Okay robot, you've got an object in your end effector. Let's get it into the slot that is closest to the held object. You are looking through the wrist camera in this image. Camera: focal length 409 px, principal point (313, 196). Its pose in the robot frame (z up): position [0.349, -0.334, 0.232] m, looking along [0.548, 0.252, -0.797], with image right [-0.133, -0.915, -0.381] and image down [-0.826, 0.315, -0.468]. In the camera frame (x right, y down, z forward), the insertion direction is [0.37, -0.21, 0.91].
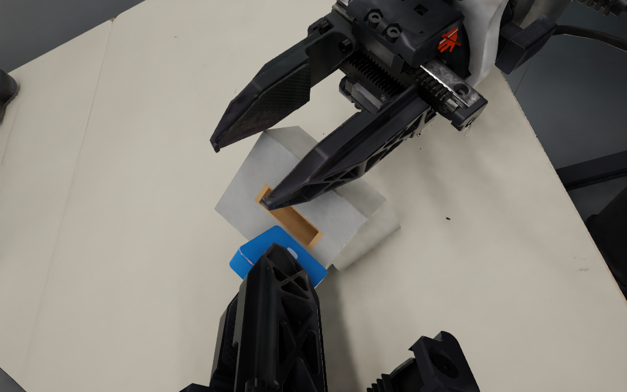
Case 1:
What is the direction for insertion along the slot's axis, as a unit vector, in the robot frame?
[0.62, -0.17, -0.77]
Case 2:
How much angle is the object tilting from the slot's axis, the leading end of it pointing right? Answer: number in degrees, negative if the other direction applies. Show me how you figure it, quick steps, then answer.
Leading end at (297, 254)
10 mm back along its center line: (287, 262)
If it were straight, that would be at (288, 261)
The difference has a component of 1.3 px left
At about 2.11 px/mm, that's 1.3 / 2.11 = 0.6 mm
Its back end leans asin(0.6 / 10) = 3° that way, so its leading end points right
Answer: 3
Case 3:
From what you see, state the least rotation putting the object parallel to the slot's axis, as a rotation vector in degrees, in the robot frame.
[3, 1, 3]
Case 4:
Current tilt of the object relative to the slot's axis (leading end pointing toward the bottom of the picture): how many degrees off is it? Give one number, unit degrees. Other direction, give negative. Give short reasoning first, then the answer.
Leading end at (297, 254)
10 mm back along its center line: (287, 262)
If it were straight, that would be at (288, 261)
The difference has a component of 1.0 px toward the bottom of the picture
At about 2.16 px/mm, that's 1.0 / 2.16 = 0.5 mm
Its back end leans asin(0.5 / 10) = 3° that way, so its leading end points toward the top of the picture
Answer: -3
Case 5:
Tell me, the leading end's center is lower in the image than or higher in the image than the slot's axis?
lower
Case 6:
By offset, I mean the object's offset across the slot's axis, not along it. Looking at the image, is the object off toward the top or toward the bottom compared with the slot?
It's off toward the bottom of the image.
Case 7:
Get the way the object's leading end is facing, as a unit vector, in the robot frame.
[0.62, -0.25, -0.74]
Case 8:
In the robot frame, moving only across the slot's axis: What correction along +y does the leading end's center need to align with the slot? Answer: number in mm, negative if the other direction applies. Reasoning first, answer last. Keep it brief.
Move right ≈ -11.2 mm, along [-0.39, -0.92, -0.11]
Move toward the bottom of the picture ≈ -12.8 mm, along [-0.68, 0.36, -0.63]
y: -11.2 × -0.92 + -12.8 × 0.36 = 5.7 mm
Answer: 5.7
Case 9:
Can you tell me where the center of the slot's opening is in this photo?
(288, 216)
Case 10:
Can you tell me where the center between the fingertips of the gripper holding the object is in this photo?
(269, 256)
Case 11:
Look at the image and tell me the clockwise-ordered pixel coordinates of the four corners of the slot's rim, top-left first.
(268, 187), (319, 231), (307, 246), (258, 202)
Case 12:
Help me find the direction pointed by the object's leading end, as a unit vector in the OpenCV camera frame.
[0.42, -0.24, 0.87]
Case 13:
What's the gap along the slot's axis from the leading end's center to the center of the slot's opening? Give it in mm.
14.0 mm
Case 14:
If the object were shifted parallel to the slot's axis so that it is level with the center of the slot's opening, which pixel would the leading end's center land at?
(309, 244)
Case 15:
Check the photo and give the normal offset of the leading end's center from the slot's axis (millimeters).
17.1 mm
